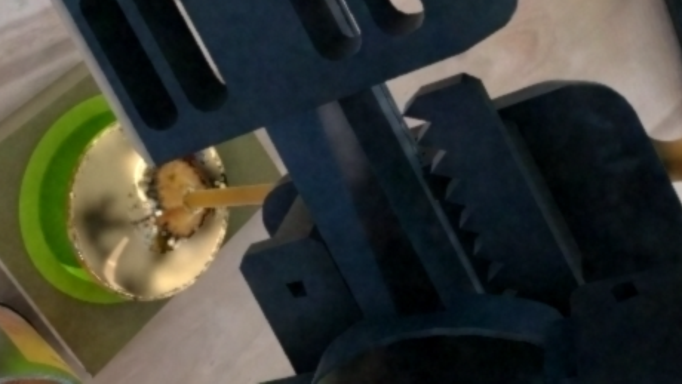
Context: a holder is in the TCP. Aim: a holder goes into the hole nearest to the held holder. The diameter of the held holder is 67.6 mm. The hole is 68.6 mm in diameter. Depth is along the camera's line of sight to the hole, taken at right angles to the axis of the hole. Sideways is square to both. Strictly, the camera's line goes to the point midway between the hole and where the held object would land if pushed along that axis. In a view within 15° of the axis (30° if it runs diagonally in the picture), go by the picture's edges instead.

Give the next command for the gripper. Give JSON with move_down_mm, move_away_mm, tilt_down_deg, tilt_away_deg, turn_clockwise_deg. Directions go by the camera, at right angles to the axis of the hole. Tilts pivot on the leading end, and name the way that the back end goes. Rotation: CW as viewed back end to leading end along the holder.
{"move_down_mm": 0.3, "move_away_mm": -1.5, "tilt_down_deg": 12, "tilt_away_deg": -2, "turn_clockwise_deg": 0}
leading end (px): [150, 203]
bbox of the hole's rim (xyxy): [38, 108, 201, 284]
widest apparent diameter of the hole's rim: 182 px
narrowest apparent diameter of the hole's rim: 157 px
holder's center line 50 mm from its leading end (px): [224, 197]
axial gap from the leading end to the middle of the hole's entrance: 22.3 mm
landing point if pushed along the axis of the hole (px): [128, 194]
